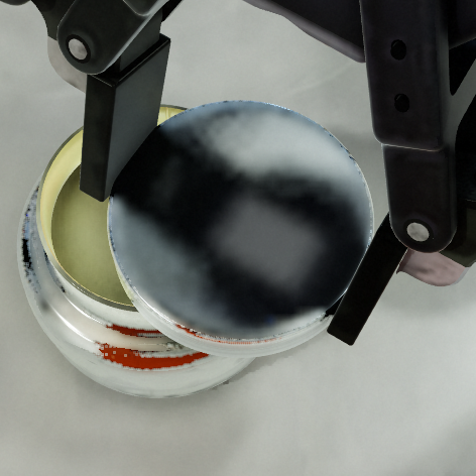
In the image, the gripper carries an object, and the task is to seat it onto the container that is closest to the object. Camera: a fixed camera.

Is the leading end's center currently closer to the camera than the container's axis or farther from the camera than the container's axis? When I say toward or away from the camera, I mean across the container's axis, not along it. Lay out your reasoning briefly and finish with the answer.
Leading end at (241, 234), container at (153, 201)
Gap along the axis ≈ 4.9 mm
Pushed straight on, it lands at (240, 241)
Its miss has a component of 43.2 px closer to the camera
Scale that way ≈ 3.6 px/mm
Offset = 43.2 / 3.6 = 12.0 mm
So: closer

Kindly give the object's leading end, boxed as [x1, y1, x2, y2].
[112, 123, 365, 358]

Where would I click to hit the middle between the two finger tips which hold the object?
(227, 252)

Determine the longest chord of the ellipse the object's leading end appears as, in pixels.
254 px

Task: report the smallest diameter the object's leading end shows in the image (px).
233 px

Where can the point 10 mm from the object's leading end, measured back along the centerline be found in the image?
(242, 218)

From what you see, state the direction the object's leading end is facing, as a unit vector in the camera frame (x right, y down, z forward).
[-0.10, 0.38, 0.92]

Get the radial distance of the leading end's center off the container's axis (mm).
24.8 mm
